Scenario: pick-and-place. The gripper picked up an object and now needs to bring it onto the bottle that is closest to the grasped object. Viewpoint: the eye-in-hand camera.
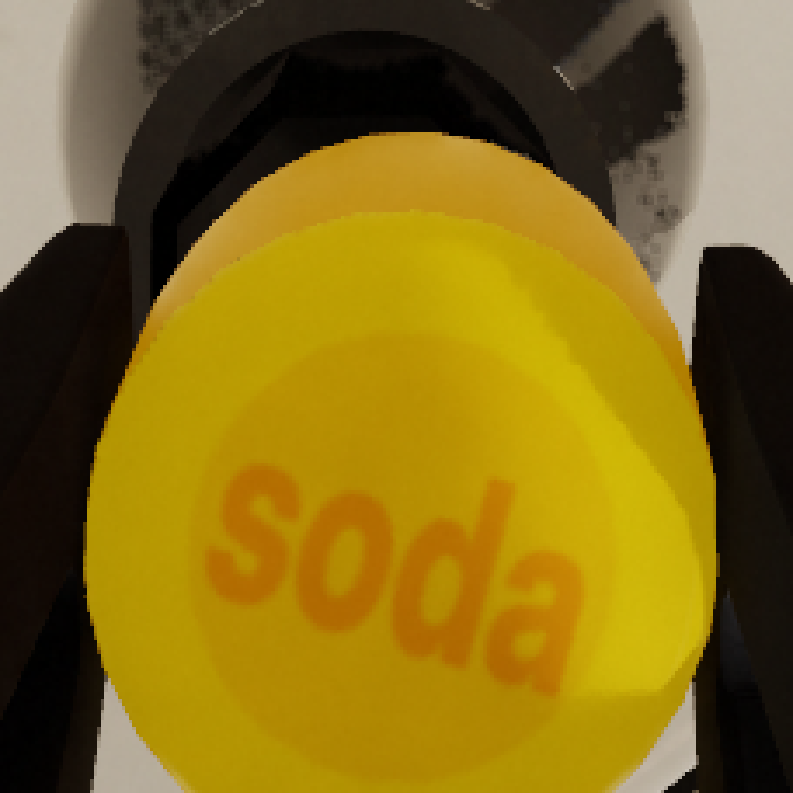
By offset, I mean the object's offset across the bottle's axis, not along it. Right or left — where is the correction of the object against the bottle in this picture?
Left

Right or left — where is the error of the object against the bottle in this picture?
Right

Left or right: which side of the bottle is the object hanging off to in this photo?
right

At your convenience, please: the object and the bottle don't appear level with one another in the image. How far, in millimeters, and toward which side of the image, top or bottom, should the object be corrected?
Toward the top, 5 mm

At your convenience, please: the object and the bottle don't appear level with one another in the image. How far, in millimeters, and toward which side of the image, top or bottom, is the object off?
Toward the bottom, 5 mm

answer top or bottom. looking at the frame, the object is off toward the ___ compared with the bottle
bottom
